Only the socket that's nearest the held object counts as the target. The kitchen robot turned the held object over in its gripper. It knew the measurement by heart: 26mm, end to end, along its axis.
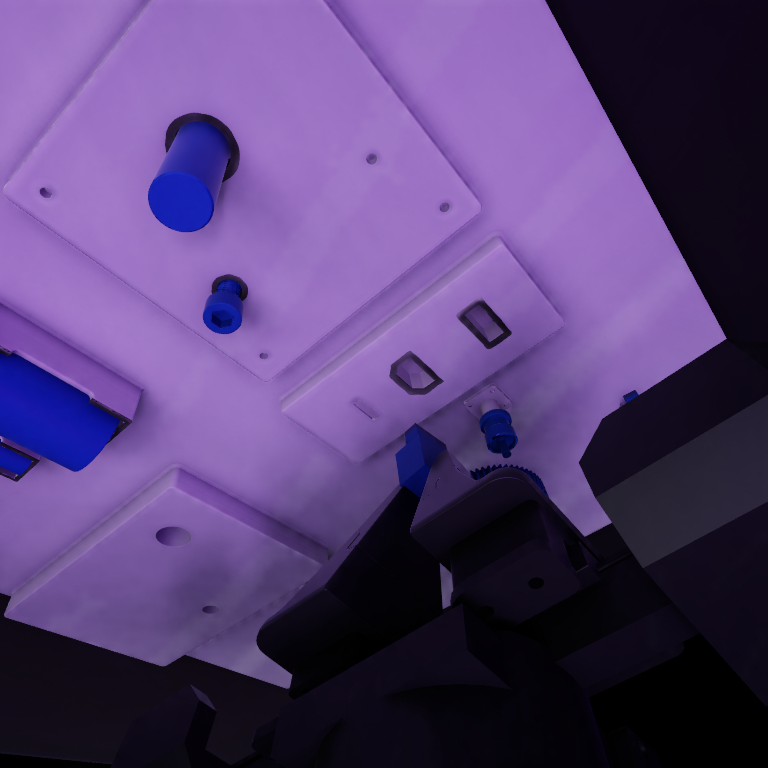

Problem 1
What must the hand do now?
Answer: Tilt the held object's back end 7° to the far side, pivoting on its leading end. Move the held object 2.0 mm right and 1.6 mm to the near side. Then guide it straight in.
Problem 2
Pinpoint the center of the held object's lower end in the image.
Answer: (423, 440)
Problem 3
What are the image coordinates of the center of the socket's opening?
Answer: (413, 376)
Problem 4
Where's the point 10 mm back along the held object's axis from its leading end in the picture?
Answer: (427, 457)
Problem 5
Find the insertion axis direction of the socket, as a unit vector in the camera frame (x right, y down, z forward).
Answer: [-0.11, -0.64, 0.76]
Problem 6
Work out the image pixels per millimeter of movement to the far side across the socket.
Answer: 1.8
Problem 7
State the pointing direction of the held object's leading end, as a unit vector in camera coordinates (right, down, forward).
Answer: [-0.08, -0.56, 0.83]
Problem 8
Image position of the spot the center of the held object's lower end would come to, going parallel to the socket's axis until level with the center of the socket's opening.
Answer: (409, 380)
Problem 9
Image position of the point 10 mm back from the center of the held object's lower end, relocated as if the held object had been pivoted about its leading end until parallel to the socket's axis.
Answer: (427, 459)
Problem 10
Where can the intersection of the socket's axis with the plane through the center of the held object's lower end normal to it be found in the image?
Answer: (427, 436)
